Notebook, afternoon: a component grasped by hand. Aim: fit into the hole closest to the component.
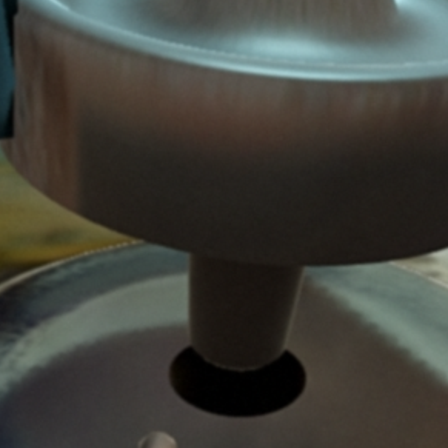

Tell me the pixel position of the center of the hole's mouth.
[237, 373]
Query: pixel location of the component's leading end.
[236, 340]
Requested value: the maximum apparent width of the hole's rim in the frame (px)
139 px
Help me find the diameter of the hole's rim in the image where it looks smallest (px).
80 px
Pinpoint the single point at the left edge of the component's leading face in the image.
[187, 336]
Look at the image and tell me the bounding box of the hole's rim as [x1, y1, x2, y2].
[168, 336, 306, 417]
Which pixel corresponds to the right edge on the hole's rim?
[307, 377]
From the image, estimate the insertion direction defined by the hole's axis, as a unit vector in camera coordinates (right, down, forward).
[-0.01, 0.83, 0.56]
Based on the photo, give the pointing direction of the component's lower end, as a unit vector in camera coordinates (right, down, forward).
[-0.07, 0.77, 0.64]
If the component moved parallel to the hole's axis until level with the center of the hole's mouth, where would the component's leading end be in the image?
[235, 375]
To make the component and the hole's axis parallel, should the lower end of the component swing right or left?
Right
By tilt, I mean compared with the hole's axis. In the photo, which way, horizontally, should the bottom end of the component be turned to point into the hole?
Right
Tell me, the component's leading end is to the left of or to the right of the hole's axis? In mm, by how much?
0 mm
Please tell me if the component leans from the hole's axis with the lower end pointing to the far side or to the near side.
Far side
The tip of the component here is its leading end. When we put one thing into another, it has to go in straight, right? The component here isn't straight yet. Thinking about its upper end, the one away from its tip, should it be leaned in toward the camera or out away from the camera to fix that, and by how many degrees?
Out away from the camera, 5 degrees.
